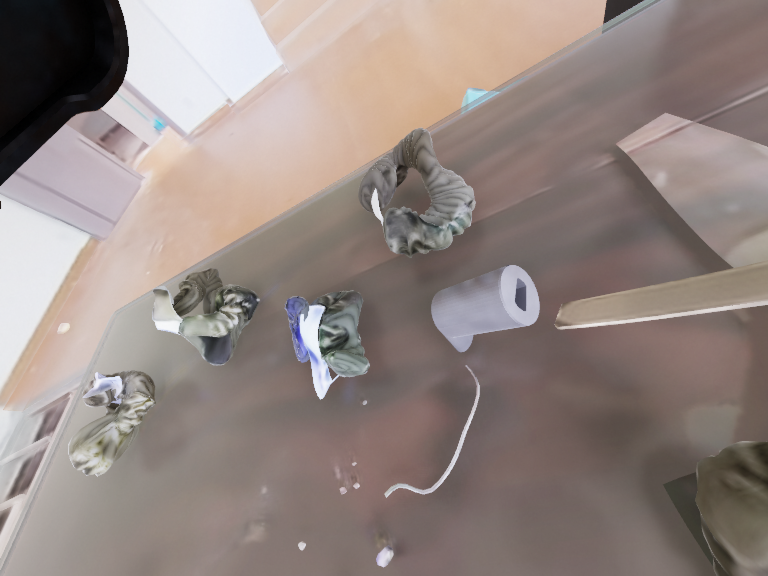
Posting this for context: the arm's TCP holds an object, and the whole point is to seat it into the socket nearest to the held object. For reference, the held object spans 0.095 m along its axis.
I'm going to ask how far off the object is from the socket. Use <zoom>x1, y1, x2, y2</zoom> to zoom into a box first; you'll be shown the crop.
<zoom>438, 170, 768, 500</zoom>
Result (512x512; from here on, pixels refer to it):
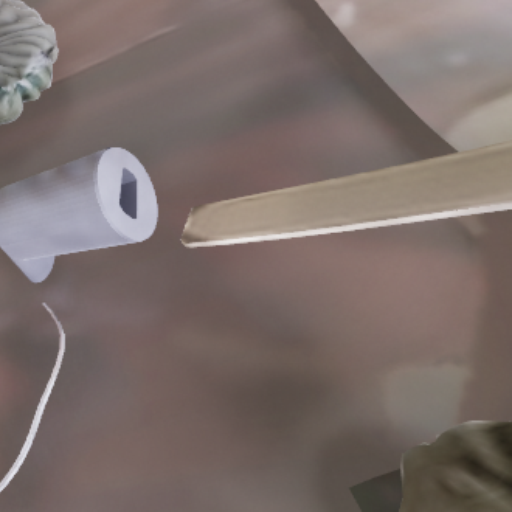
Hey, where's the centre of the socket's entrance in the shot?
(128, 192)
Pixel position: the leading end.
(181, 230)
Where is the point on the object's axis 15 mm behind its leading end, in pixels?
(314, 207)
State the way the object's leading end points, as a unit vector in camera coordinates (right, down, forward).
[-0.52, 0.27, 0.81]
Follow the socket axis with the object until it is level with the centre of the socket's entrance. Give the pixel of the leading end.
(121, 240)
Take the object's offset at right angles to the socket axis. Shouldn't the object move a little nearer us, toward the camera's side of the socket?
No
